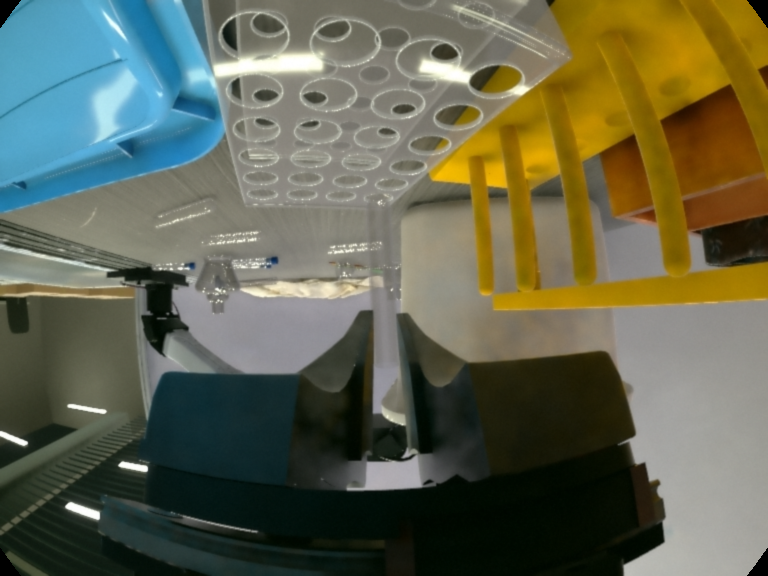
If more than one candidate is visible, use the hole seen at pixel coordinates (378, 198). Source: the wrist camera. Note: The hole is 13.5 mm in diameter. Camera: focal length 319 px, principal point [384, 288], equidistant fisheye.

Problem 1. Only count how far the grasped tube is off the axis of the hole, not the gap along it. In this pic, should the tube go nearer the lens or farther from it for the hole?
Farther
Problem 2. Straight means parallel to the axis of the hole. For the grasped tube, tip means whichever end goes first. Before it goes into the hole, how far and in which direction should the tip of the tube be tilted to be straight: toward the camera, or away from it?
5.9° away from the camera
